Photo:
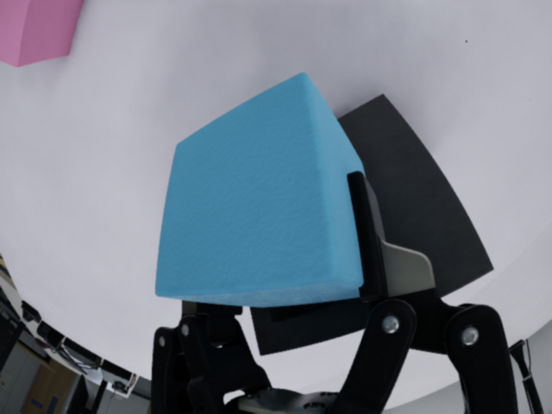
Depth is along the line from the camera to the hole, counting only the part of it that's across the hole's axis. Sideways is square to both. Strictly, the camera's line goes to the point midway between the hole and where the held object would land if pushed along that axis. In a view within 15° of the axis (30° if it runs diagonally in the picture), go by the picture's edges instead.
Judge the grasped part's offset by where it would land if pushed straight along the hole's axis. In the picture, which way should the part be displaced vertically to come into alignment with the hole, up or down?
Down
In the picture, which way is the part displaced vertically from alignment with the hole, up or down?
Up
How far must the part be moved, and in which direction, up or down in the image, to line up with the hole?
3.9 mm down
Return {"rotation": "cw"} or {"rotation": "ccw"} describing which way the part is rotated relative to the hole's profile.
{"rotation": "cw"}
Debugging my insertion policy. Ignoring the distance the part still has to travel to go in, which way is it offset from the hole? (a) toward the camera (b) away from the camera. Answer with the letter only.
a
